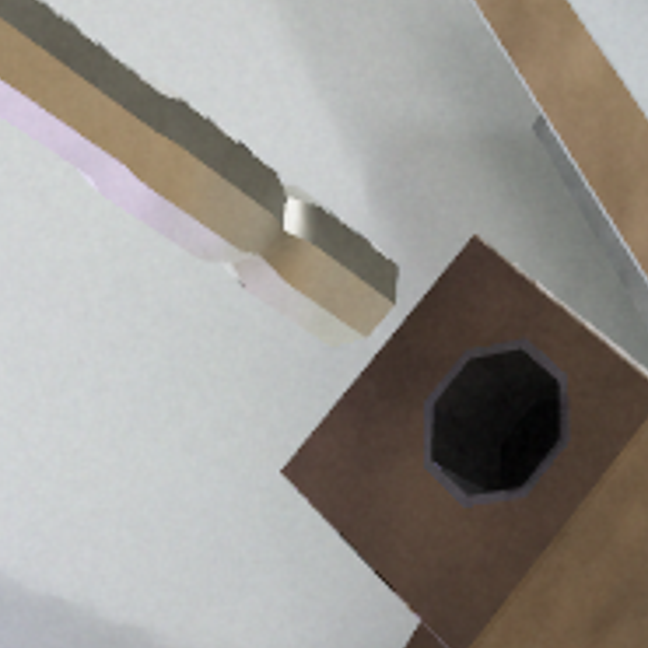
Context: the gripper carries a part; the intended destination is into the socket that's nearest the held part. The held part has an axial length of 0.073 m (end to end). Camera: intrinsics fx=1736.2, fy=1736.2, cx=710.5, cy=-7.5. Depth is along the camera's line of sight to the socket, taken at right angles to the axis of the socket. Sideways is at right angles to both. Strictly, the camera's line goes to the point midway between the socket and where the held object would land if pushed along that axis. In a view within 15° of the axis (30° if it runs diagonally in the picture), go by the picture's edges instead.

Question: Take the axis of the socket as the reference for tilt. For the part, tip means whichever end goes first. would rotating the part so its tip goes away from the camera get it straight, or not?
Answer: yes
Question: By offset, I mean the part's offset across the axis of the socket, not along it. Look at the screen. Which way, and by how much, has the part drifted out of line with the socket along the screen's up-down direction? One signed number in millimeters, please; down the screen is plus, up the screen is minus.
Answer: -1.8 mm
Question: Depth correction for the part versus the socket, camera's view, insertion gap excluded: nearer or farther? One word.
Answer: nearer
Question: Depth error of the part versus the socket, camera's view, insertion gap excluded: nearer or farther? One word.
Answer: farther
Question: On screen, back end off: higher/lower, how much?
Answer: Higher, 1.9°
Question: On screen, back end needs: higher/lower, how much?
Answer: Lower, 1.9°
